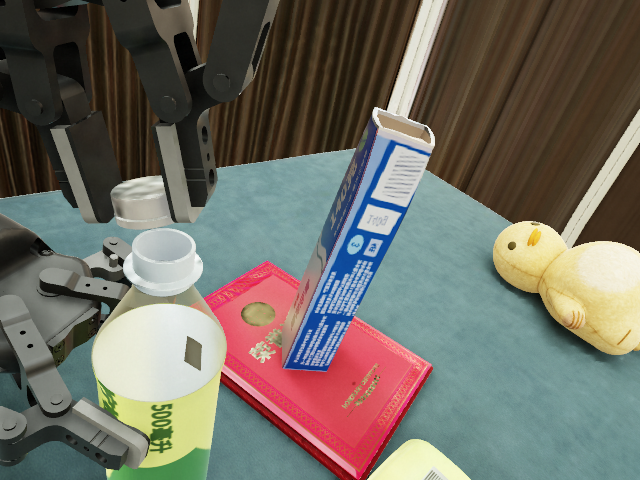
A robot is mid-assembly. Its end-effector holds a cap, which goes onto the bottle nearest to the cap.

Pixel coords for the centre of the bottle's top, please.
(164, 244)
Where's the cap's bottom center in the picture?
(153, 215)
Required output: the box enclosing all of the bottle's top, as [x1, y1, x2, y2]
[131, 227, 195, 263]
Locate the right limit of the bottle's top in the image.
(196, 245)
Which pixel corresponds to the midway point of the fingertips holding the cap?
(145, 197)
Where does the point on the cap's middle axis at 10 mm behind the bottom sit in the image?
(148, 191)
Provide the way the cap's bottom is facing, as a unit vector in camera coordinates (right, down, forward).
[0.04, 0.90, 0.44]
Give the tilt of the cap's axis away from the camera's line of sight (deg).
70
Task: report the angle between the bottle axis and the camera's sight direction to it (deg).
53
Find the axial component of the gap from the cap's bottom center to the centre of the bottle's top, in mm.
12.6
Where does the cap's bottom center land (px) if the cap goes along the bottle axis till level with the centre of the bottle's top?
(153, 240)
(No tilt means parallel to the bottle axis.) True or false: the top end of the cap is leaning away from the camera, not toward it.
True
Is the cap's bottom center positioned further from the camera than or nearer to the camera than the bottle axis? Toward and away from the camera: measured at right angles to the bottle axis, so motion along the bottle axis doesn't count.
Further
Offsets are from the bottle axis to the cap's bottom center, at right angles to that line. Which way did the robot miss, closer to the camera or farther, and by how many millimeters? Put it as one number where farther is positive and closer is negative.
+2.5 mm
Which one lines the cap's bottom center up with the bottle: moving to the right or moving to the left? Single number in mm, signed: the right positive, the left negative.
+4.3
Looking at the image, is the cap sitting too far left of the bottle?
Yes
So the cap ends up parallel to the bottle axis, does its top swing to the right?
Yes
